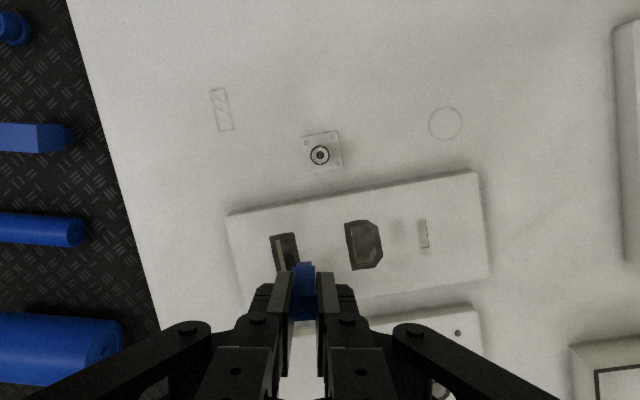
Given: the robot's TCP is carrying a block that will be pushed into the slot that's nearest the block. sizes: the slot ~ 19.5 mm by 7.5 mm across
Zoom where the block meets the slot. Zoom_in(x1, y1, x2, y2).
zoom_in(250, 210, 360, 320)
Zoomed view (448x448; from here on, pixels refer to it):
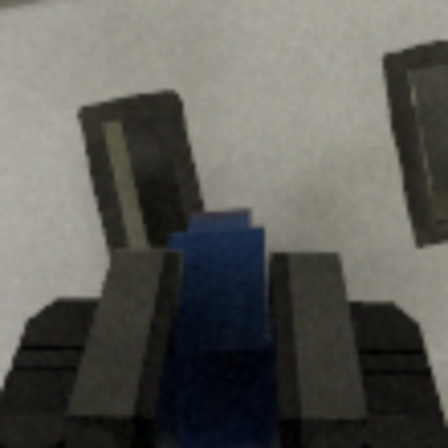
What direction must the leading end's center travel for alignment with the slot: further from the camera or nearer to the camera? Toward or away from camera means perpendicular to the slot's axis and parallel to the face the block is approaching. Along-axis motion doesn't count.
nearer
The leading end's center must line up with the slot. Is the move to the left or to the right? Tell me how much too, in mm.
11.7 mm left
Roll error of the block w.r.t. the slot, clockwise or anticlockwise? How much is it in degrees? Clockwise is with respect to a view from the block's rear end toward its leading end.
6° clockwise
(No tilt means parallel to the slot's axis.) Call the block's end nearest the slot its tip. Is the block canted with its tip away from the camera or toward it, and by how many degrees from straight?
Tip away from the camera, 2°
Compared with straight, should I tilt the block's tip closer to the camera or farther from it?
Closer to the camera.
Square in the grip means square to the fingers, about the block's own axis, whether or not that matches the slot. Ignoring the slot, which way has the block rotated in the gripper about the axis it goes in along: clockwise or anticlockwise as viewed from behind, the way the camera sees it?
anticlockwise
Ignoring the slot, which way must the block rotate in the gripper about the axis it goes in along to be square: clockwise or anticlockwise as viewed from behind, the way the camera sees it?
clockwise
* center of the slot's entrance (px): (148, 197)
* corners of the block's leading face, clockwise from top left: (189, 213), (250, 207), (265, 369), (204, 374)
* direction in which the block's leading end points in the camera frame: [-0.02, -0.17, 0.98]
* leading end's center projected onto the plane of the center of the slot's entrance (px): (239, 243)
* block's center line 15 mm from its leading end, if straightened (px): (213, 352)
